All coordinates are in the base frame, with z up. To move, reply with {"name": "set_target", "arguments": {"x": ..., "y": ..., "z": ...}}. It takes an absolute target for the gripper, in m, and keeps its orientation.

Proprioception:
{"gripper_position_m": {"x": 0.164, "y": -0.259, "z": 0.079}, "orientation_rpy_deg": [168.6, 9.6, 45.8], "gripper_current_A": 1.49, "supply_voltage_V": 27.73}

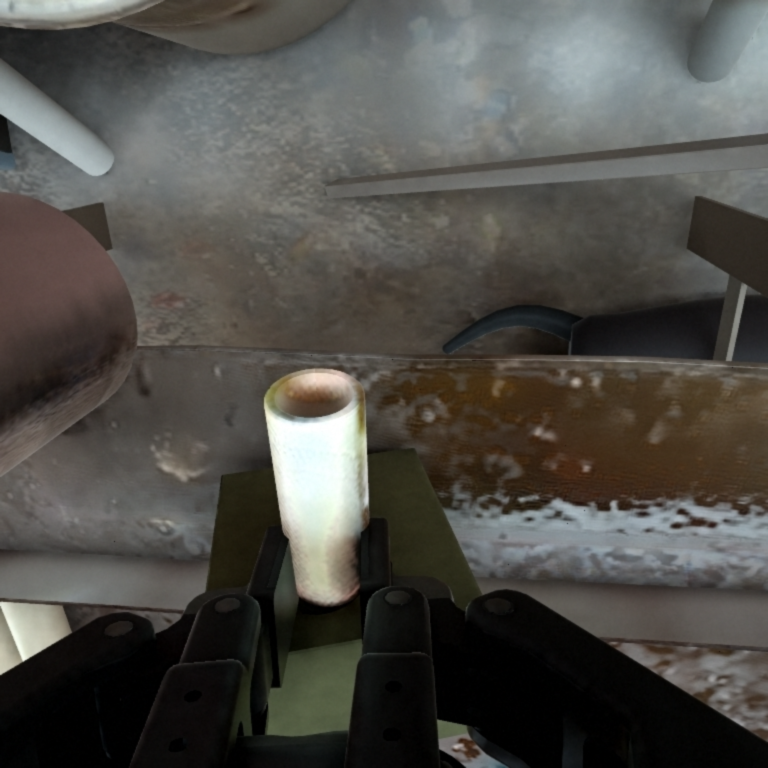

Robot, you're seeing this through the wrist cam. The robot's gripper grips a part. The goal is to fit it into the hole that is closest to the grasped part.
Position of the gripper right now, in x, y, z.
{"x": 0.164, "y": -0.259, "z": 0.079}
